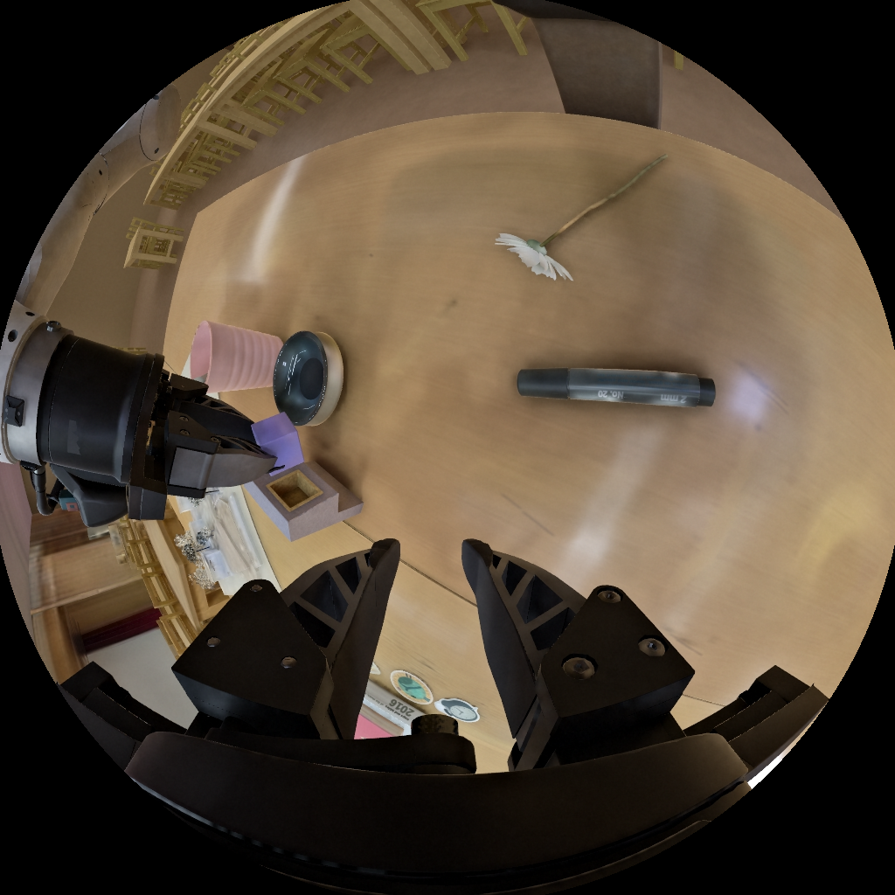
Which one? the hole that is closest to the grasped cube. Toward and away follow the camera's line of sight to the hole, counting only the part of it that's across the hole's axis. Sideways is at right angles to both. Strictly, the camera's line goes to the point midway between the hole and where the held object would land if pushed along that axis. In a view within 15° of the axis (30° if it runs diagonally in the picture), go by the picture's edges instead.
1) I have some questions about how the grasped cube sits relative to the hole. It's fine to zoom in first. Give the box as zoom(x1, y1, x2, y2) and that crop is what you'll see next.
zoom(180, 390, 350, 560)
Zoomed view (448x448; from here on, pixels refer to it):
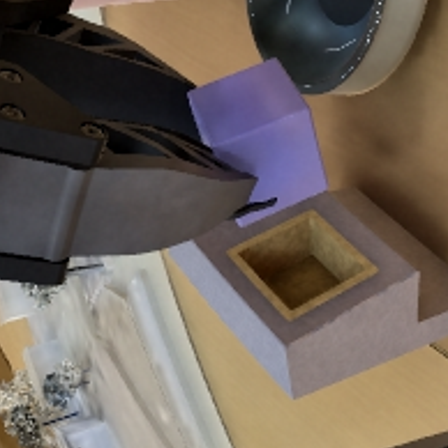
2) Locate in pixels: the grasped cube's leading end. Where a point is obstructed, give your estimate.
(268, 179)
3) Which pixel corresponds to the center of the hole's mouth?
(301, 261)
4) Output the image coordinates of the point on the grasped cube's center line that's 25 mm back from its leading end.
(248, 109)
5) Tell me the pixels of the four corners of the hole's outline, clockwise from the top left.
(237, 253), (310, 216), (367, 269), (290, 311)
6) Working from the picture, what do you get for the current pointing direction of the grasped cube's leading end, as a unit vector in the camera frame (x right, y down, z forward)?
[-0.11, 0.76, 0.64]
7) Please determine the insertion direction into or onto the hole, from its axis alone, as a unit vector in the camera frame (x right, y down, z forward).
[-0.26, 0.81, 0.53]
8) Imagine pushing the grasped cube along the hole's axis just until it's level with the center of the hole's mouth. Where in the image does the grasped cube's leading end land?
(276, 272)
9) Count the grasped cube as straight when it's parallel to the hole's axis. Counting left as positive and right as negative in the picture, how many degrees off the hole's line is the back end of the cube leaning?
11°
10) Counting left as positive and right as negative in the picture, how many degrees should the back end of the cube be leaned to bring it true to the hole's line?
-11°
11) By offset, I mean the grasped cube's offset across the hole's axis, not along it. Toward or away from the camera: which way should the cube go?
Away from the camera
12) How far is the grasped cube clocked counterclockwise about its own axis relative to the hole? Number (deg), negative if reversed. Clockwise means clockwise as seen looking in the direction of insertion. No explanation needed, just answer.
-13
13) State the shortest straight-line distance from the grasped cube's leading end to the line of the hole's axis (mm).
9.2 mm
